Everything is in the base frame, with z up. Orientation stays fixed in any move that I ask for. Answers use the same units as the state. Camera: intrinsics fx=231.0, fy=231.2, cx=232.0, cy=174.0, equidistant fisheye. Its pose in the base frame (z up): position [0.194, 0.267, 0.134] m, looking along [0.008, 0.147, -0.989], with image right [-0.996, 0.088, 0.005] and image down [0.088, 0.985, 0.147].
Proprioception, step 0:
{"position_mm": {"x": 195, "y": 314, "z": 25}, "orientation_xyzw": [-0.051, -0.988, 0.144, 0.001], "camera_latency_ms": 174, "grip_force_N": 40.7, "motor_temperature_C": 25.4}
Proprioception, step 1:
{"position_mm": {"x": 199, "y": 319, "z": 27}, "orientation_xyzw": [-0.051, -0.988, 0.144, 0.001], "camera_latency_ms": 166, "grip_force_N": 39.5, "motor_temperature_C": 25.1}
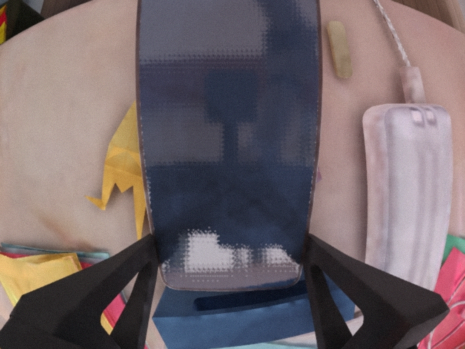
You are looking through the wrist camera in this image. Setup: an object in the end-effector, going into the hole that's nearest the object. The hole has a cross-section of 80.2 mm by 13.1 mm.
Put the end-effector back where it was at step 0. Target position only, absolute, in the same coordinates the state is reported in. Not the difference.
{"x": 195, "y": 314, "z": 25}

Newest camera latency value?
166 ms
